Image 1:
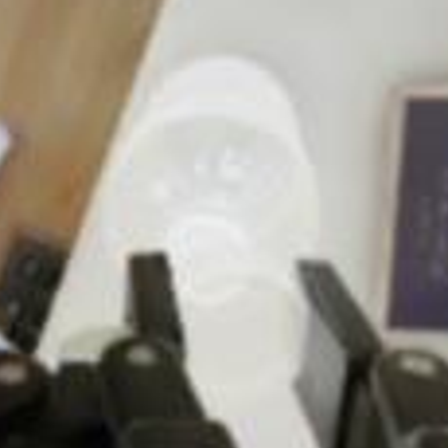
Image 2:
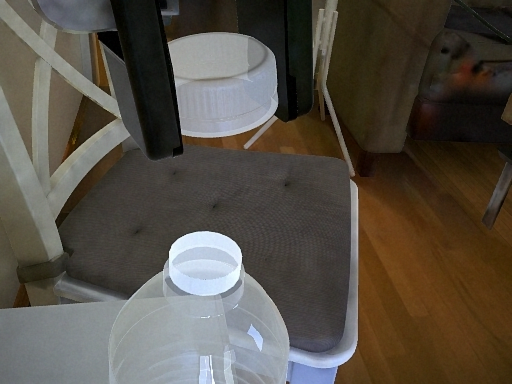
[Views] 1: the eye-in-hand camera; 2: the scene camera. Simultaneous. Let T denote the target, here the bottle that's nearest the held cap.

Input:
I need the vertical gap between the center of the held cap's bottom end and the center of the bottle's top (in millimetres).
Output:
53
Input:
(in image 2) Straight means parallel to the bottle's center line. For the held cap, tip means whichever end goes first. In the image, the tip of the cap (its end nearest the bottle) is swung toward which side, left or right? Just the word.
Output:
right
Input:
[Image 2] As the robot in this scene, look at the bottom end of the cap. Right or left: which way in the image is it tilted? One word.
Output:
right
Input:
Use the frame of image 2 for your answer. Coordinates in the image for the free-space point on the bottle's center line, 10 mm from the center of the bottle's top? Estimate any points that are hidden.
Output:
(207, 227)
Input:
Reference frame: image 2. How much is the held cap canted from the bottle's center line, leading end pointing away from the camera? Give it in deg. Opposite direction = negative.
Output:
5
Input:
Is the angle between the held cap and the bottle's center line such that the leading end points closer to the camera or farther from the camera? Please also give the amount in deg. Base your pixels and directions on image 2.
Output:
5° farther
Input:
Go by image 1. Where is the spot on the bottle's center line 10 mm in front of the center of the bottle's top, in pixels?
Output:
(204, 279)
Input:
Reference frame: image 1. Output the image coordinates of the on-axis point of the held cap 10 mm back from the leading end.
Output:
(235, 338)
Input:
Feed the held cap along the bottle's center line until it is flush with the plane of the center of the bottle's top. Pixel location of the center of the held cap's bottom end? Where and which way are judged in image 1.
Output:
(227, 230)
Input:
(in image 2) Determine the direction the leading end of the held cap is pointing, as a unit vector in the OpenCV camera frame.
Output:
[0.03, 0.77, 0.64]
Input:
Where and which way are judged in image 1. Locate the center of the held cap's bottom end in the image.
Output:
(225, 316)
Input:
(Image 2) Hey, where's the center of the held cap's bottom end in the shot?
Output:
(215, 103)
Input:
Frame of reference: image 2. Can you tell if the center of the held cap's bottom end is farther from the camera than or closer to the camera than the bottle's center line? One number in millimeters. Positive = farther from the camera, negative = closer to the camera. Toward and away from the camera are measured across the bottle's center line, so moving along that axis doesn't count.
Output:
-10
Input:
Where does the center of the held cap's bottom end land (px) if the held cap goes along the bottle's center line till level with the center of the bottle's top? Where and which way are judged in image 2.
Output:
(204, 278)
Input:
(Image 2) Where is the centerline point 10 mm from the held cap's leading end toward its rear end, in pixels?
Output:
(211, 61)
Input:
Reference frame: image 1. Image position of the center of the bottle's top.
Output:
(205, 264)
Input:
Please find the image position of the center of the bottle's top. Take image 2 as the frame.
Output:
(205, 253)
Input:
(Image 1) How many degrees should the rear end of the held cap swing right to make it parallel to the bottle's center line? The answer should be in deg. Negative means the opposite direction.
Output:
-10
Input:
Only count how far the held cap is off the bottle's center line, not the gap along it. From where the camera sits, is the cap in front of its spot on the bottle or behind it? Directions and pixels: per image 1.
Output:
in front
